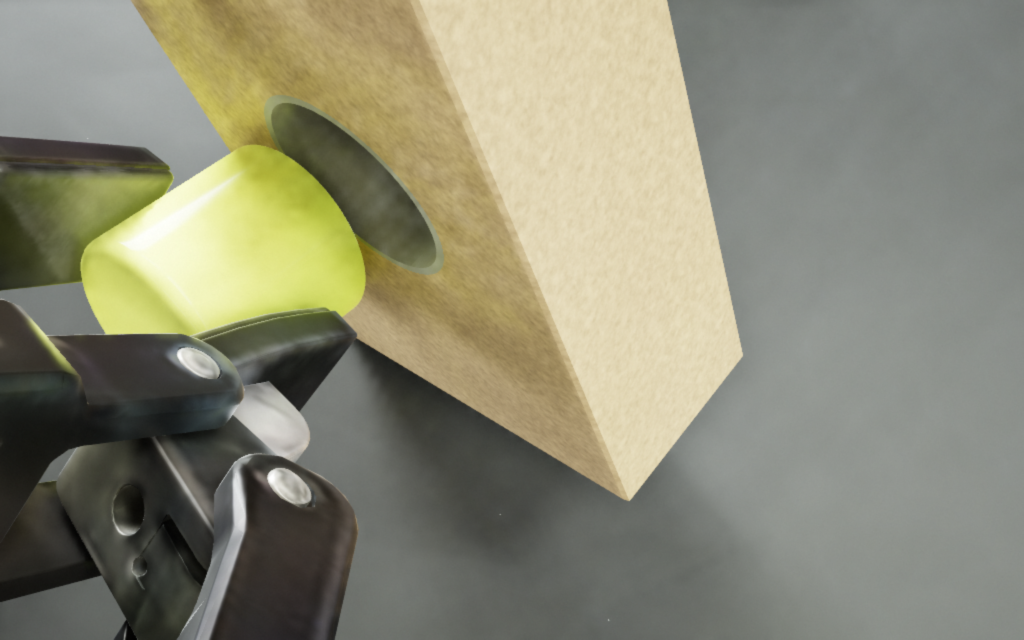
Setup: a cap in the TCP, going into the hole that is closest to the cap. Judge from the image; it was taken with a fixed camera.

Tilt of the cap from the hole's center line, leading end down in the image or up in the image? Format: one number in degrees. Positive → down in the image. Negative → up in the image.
8

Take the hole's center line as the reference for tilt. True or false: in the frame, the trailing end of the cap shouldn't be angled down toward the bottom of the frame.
False

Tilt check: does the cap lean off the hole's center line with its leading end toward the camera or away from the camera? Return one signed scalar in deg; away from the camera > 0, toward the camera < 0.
15

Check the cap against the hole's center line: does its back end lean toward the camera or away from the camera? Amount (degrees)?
Toward, 15°

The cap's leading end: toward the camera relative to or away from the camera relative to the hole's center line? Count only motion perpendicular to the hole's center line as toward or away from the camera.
Away

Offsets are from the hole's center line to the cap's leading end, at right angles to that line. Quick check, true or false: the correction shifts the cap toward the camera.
True
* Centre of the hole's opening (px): [352, 189]
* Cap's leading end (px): [294, 231]
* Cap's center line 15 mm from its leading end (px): [222, 281]
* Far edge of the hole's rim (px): [330, 210]
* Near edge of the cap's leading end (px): [332, 197]
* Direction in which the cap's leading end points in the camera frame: [0.61, -0.55, 0.57]
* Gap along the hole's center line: 5.8 mm
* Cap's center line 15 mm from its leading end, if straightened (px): [227, 297]
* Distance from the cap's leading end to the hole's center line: 18.3 mm
